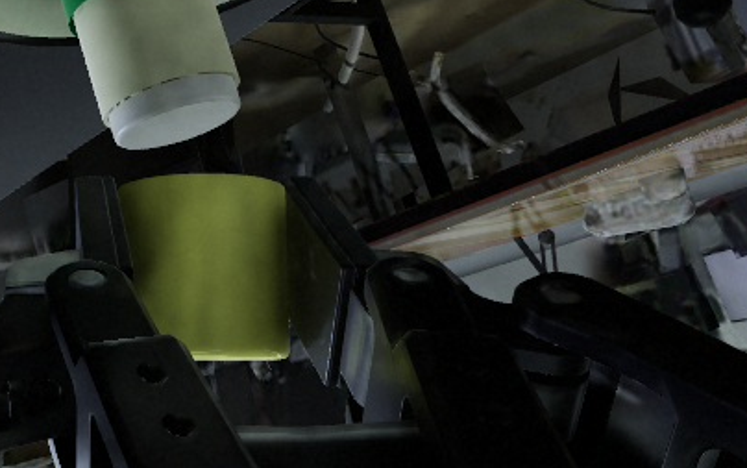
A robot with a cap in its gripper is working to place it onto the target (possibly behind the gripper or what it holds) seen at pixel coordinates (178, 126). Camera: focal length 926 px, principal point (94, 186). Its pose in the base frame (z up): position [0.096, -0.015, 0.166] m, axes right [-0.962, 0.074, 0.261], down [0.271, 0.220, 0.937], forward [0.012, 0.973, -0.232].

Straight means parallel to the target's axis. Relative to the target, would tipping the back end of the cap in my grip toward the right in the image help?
Yes
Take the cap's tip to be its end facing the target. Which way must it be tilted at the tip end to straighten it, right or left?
left
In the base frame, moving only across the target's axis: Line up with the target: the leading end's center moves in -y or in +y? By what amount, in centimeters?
+y, 0.45 cm
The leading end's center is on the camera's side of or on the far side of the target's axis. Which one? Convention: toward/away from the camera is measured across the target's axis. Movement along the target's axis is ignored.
camera's side
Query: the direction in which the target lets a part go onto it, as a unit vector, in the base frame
[0.00, 0.00, -1.00]
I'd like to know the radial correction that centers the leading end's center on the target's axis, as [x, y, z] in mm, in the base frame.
[-0.2, 4.5, 0.0]
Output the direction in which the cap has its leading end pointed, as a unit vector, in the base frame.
[-0.27, -0.01, -0.96]
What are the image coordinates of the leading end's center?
(199, 191)
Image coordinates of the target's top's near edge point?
(173, 108)
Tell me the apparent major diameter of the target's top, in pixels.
132 px
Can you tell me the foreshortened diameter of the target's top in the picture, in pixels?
35 px
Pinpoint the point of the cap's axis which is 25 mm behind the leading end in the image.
(202, 331)
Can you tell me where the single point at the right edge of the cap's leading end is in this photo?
(285, 189)
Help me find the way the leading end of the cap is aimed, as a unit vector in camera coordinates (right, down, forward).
[0.01, -0.98, 0.21]
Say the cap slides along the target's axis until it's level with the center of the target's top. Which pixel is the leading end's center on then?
(178, 120)
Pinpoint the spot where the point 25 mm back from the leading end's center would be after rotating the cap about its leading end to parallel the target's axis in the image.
(241, 325)
